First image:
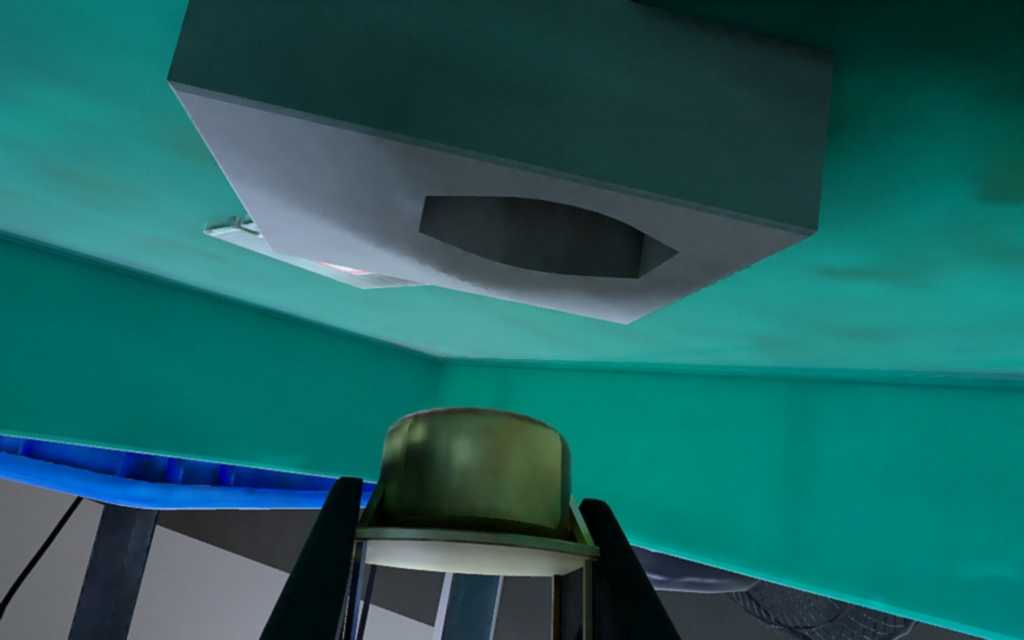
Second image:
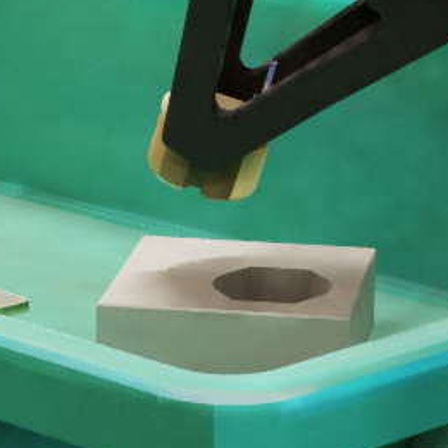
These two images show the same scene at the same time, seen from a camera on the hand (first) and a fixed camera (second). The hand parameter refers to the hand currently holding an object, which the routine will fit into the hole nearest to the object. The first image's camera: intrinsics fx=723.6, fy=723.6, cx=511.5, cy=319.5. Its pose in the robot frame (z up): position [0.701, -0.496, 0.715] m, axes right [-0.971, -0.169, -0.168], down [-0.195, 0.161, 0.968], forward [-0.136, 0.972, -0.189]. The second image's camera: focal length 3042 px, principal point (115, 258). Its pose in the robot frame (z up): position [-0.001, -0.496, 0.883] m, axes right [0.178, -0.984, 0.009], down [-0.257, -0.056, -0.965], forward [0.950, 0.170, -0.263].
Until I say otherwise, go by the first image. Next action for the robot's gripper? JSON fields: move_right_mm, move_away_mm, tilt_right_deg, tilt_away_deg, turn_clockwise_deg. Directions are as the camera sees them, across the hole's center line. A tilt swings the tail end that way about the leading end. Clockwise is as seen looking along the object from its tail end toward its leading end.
{"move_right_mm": 4.1, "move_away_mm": -17.9, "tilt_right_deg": -6, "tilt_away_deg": 16, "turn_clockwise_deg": 0}
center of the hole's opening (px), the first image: (542, 241)
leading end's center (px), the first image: (477, 431)
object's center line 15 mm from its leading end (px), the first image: (469, 540)
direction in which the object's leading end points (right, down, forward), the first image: [0.04, -0.89, 0.45]
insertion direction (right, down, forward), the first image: [0.17, -0.97, 0.19]
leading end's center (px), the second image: (198, 181)
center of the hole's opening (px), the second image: (272, 284)
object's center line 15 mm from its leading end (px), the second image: (216, 124)
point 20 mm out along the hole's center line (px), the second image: (274, 202)
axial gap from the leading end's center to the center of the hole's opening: 23.7 mm
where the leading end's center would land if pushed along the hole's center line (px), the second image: (196, 278)
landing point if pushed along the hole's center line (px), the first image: (505, 272)
